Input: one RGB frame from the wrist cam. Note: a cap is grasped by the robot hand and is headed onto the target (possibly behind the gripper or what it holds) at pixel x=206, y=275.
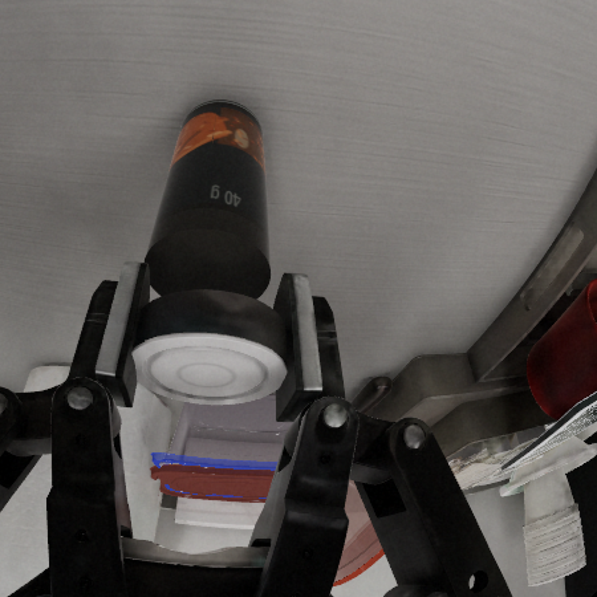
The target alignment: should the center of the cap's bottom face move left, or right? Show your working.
Leading end at (210,334), target at (206,275)
Gap along the axis ≈ 24.0 mm
Pushed straight on, it lands at (216,268)
Its miss has a component of 9.3 px right
Scale that way ≈ 3.2 px/mm
Offset = 9.3 / 3.2 = 2.9 mm
Answer: left
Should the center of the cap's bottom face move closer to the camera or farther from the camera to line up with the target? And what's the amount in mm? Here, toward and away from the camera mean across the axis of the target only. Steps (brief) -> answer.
Leading end at (210,334), target at (206,275)
Gap along the axis ≈ 24.0 mm
Pushed straight on, it lands at (216,268)
Its miss has a component of 8.0 px closer to the camera
Scale that way ≈ 2.08 px/mm
Offset = 8.0 / 2.08 = 3.8 mm
Answer: farther, 3.8 mm
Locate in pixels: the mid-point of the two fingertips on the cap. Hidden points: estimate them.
(213,281)
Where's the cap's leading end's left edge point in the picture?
(135,326)
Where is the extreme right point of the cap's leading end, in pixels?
(284,339)
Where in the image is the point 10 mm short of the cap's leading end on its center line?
(207,366)
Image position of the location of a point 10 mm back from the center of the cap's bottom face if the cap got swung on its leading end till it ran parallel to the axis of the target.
(206,366)
